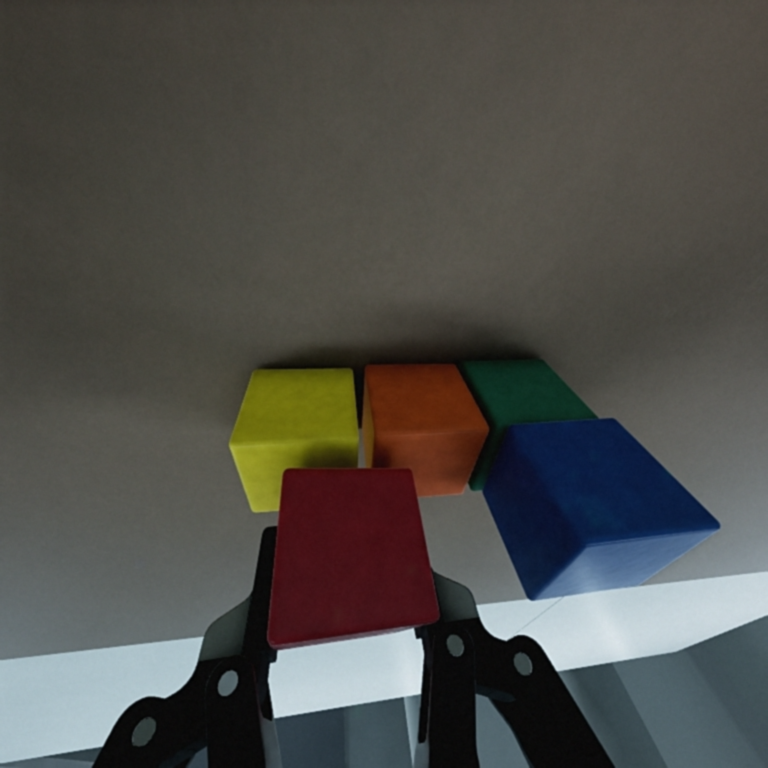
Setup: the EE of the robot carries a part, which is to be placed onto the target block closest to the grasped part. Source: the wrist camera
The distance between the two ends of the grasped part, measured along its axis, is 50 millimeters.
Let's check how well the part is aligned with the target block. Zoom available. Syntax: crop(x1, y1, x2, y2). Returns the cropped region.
crop(210, 390, 530, 710)
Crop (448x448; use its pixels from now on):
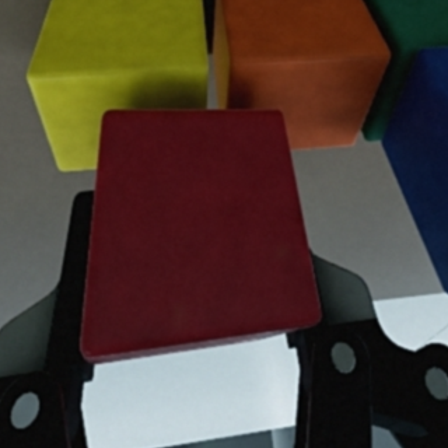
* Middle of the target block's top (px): (126, 125)
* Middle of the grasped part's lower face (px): (184, 142)
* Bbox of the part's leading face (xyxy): [101, 106, 283, 173]
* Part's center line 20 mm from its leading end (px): (187, 212)
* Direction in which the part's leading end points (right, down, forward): [-0.12, -0.76, 0.64]
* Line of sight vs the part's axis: 68°
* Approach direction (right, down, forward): [-0.13, -0.62, 0.78]
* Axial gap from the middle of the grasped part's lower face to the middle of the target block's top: 5.3 mm
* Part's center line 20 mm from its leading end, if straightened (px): (186, 207)
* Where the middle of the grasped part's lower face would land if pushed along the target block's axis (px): (184, 128)
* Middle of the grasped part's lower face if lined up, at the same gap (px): (125, 140)

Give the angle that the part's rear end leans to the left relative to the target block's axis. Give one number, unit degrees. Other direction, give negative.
-1

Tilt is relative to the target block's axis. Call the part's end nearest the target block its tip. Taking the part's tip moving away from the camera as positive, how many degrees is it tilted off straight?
-11°

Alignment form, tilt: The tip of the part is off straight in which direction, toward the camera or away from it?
The tip is off straight by 11° toward the camera.

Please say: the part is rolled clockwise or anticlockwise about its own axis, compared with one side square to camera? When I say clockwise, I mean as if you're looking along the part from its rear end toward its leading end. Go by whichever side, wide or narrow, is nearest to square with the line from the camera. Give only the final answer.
Clockwise

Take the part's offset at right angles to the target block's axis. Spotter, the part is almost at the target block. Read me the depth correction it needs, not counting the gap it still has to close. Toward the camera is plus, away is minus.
+2.3 mm

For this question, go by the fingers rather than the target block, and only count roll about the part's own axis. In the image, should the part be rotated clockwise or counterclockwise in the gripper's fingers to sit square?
counterclockwise

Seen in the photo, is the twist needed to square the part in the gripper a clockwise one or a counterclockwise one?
It's a counterclockwise twist.

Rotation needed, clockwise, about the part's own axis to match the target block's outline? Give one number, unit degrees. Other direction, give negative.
-9

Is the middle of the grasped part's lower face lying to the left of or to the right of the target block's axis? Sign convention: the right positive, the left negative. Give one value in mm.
17.9
